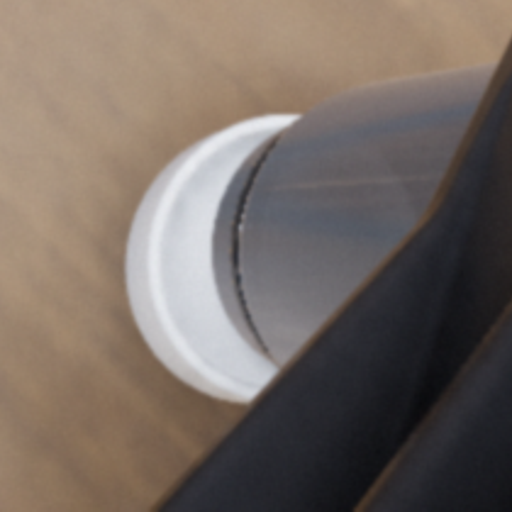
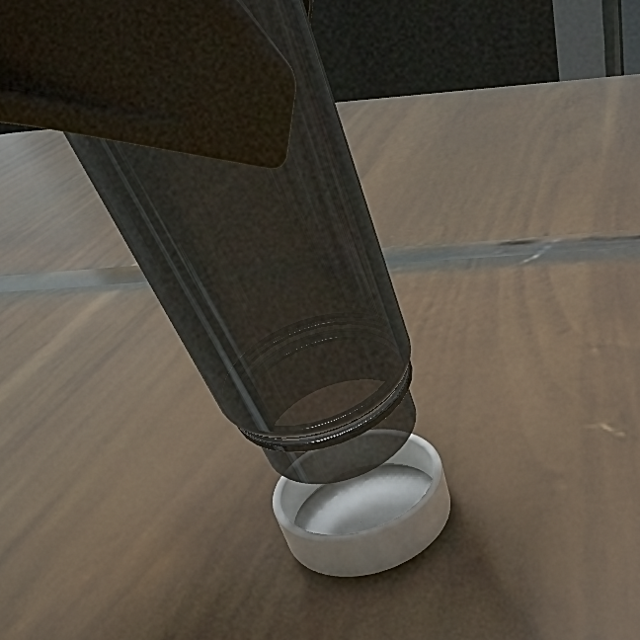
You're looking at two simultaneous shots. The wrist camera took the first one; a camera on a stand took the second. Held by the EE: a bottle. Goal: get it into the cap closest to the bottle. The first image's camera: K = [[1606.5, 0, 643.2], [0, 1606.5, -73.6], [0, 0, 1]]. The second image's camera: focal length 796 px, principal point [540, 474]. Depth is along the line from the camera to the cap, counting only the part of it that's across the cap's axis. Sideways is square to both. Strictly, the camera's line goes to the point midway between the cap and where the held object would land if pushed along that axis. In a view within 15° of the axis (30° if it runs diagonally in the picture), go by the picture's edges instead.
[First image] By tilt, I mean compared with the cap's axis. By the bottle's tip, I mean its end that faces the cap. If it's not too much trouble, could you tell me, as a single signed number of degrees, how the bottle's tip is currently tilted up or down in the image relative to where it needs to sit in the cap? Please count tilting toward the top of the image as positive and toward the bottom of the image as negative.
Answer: +6°

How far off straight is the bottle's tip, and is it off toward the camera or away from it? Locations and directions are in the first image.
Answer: 2°, toward the camera

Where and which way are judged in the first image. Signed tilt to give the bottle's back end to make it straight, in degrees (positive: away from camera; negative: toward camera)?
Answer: -2°
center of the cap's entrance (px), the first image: [292, 254]
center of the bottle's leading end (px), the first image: [334, 244]
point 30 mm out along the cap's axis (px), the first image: [390, 233]
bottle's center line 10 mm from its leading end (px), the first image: [372, 244]
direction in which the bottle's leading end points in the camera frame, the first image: [-0.59, 0.15, 0.79]
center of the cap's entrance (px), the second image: [357, 479]
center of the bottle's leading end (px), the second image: [341, 428]
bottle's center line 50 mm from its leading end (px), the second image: [237, 189]
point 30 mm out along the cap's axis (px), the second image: [315, 355]
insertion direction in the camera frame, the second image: [0.11, 0.76, 0.64]
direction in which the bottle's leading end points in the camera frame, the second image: [0.14, 0.69, 0.71]
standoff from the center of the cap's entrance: 13 mm
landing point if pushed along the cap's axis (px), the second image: [358, 479]
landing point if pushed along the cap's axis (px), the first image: [293, 253]
